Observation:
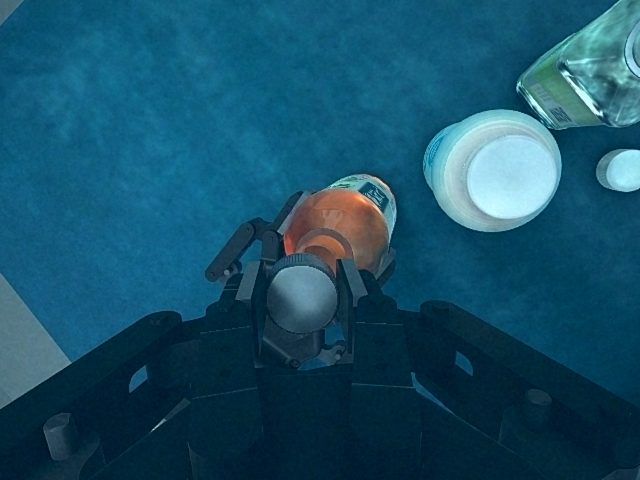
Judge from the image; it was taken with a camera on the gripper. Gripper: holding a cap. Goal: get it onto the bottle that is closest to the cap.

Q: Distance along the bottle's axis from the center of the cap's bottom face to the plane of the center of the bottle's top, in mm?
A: 29.2 mm
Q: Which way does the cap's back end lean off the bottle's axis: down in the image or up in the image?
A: Up
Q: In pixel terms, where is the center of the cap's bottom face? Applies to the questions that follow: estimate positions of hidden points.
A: (301, 286)
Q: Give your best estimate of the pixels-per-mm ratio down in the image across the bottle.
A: 1.9
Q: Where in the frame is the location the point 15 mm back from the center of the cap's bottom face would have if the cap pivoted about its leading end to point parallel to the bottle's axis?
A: (291, 299)
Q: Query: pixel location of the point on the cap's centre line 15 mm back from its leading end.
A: (302, 298)
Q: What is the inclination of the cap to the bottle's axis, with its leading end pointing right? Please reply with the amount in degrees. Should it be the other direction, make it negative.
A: -15
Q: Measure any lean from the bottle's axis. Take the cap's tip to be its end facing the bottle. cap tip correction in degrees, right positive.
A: 15
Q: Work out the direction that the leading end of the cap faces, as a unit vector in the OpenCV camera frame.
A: [-0.06, -0.19, 0.98]
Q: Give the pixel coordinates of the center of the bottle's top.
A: (316, 266)
